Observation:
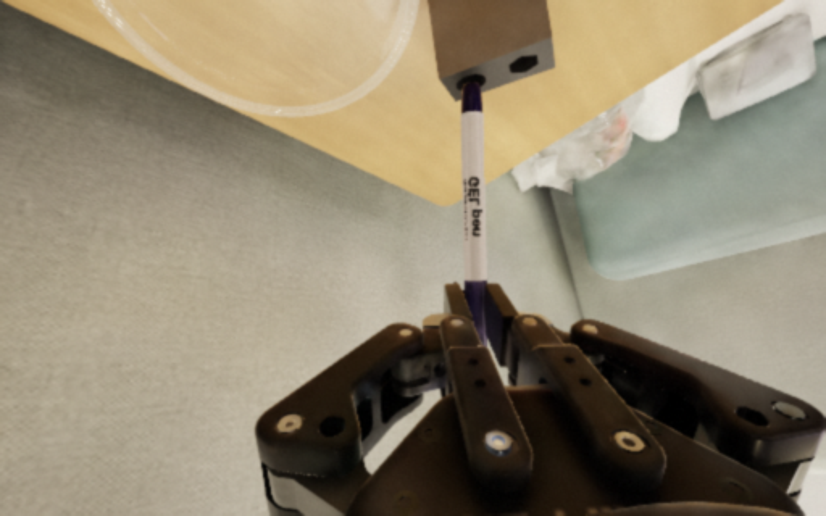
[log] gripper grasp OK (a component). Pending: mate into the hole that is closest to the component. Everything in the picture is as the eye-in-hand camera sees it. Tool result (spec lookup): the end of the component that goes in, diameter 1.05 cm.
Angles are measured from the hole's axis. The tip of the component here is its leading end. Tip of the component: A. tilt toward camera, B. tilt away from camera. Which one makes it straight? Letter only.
B
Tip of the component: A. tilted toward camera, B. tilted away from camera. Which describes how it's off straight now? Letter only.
A
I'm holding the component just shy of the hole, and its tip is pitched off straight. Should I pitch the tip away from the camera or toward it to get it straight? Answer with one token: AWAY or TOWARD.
AWAY
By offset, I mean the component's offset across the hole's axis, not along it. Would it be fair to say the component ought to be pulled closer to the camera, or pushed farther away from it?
pushed
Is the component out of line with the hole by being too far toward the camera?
Yes
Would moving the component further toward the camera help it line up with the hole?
No
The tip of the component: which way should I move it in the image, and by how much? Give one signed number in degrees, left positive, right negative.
7°
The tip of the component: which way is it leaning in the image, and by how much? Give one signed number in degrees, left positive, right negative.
-7°
